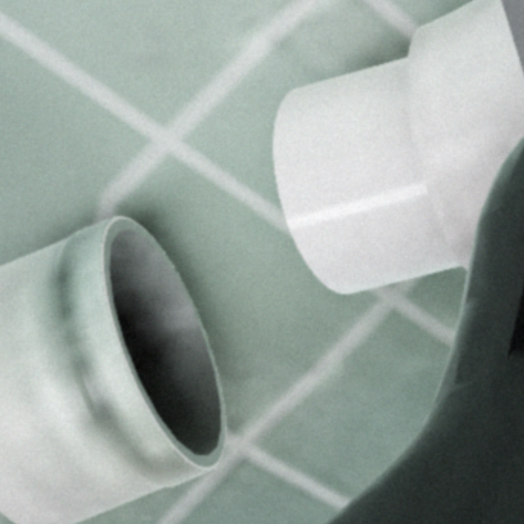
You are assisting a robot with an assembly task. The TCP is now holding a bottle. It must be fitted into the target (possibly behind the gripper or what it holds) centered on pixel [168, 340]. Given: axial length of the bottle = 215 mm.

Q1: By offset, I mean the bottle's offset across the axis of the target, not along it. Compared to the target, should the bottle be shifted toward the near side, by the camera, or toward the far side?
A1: Toward the far side, 1.9 mm.
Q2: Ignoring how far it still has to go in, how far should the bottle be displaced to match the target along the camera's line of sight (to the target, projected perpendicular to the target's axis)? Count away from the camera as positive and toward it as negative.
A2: +1.9 mm
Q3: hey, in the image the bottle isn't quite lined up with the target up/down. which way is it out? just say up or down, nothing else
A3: up
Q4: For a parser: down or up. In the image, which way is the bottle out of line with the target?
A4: up
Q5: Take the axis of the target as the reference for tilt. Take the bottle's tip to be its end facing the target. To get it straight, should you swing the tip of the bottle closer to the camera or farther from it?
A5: closer
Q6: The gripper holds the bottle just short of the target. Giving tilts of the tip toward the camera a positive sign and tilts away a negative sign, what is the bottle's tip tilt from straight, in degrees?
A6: -16°
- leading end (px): x=327, y=189
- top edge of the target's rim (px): x=124, y=228
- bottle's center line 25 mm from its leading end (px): x=492, y=145
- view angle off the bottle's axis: 66 degrees
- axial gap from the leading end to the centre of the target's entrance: 28.0 mm
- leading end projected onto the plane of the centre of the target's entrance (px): x=134, y=266
